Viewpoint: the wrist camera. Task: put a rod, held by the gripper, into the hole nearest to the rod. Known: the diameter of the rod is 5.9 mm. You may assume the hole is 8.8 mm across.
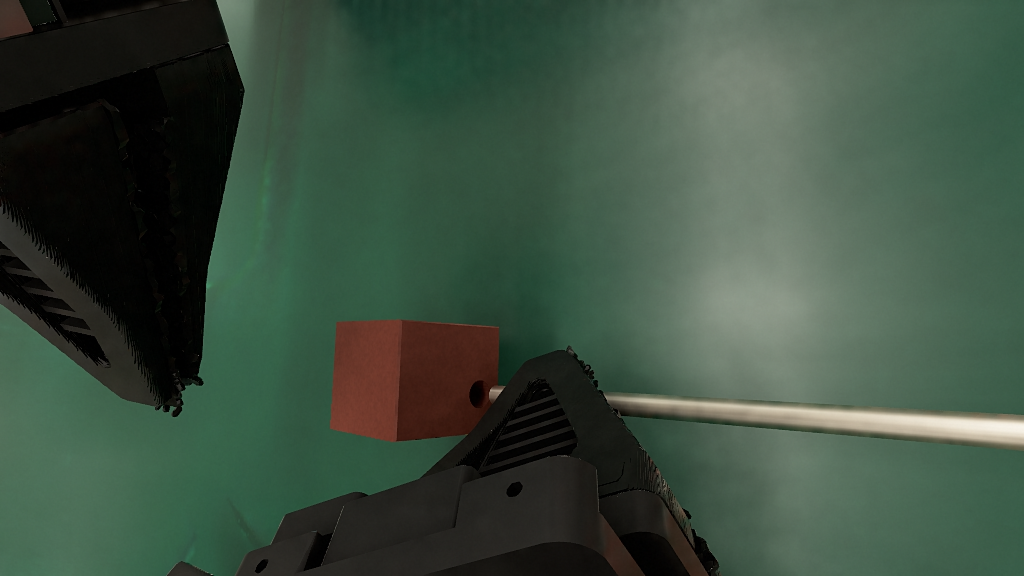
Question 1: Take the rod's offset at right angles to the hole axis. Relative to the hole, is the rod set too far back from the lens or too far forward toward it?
Too far back from the lens, 1.7 mm.
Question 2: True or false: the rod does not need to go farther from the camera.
True
